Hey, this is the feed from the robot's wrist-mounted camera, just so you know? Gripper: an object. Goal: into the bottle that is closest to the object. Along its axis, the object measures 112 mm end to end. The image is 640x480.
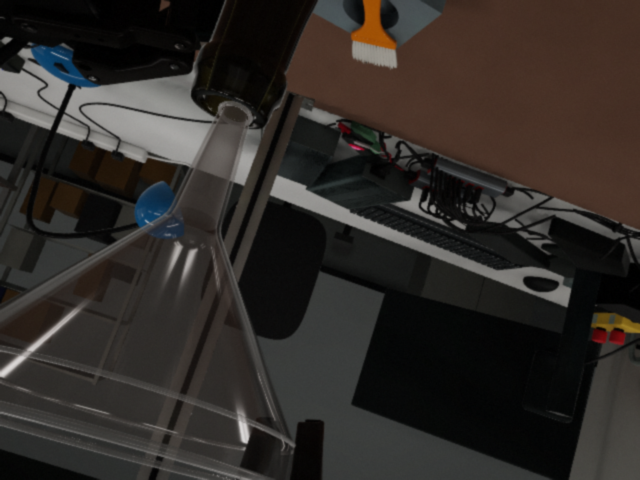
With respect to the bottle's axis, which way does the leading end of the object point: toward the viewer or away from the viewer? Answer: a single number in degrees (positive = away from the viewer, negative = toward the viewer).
16
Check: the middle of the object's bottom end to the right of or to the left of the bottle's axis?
Right
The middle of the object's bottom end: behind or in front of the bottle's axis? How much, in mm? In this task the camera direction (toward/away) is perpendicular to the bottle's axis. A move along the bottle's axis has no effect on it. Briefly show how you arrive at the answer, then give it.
Leading end at (235, 112), bottle at (228, 110)
Gap along the axis ≈ 2.4 mm
Pushed straight in, it lands at (238, 105)
Its miss has a component of 7.6 px toward the viewer
Scale that way ≈ 1.0 px/mm
Offset = 7.6 / 1.0 = 7.6 mm
Final answer: In front, 7.6 mm
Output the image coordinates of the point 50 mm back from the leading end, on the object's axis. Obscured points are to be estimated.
(186, 239)
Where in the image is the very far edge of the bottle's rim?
(225, 118)
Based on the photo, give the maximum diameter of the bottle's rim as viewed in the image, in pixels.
58 px
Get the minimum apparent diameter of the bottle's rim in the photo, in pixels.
19 px
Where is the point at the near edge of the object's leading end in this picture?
(239, 102)
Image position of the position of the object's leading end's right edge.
(252, 119)
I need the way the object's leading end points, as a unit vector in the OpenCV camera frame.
[0.23, -0.87, 0.44]
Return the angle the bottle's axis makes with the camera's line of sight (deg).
70°
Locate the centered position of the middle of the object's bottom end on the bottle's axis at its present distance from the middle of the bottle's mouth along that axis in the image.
(226, 116)
